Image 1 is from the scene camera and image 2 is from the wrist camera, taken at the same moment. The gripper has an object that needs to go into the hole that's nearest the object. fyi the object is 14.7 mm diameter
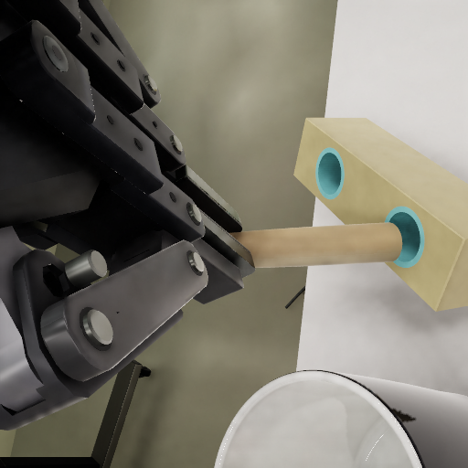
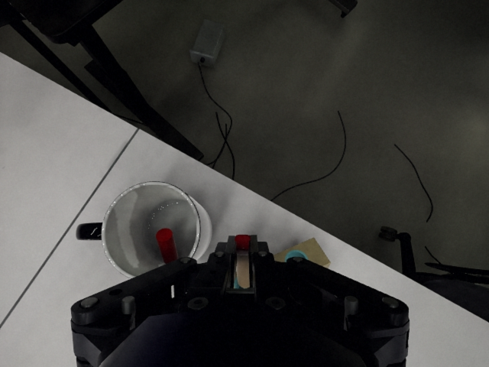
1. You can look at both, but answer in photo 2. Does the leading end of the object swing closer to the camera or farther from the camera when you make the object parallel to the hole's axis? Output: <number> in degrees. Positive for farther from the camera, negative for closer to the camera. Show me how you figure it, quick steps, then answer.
If it were straight, the object would be seen about 19° from end-on
It's seen about 17° from end-on
Its rear end leans 19 - 17 = 2° closer to the camera, so its leading end points farther from the camera
So: -2
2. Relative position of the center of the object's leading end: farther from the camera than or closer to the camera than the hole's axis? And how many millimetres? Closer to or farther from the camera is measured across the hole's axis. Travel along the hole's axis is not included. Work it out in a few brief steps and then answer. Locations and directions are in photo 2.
Photo 2: leading end at [245, 279], hole at [246, 283]
Photo 1: leading end at [388, 242], hole at [402, 237]
Let g be the gap along the axis, d the offset away from photo 2's camera, and s the offset to the right in photo 2
s ≈ -0.3 mm
In photo 2 it looks 3.4 mm out along the axis: 0.31 g + 0.95 d = 3.4
In photo 1 it looks 5.1 mm out along the axis: 0.77 g + 0.48 d + 0.41 s = 5.1
Solving: g = 5.7 mm, d = 1.7 mm
So: Farther, 1.7 mm
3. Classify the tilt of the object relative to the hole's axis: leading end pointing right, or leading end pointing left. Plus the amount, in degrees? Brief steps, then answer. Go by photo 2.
Leading end at [245, 279]
50 mm back along its center line: [243, 260]
If it were straight, that would be at [241, 258]
The difference has a component of 1.8 px right
At about 1.29 px/mm, that's 1.8 / 1.29 = 1.4 mm
Its rear end leans asin(1.4 / 50) = 2° that way, so its leading end points left
So: Left, 2 degrees
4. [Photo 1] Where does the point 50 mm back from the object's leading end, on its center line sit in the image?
[269, 248]
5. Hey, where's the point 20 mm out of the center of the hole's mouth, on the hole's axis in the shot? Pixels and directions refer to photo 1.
[358, 241]
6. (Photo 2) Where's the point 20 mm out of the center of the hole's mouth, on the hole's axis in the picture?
[245, 276]
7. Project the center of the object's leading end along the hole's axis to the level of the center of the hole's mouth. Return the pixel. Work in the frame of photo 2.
[245, 281]
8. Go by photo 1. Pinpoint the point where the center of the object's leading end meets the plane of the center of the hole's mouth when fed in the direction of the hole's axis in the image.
[401, 240]
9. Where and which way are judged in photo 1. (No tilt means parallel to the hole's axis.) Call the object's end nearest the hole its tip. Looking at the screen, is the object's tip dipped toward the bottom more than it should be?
Yes
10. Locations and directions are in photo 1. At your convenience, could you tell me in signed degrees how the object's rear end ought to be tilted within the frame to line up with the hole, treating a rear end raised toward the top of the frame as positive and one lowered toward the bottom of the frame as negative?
-3°
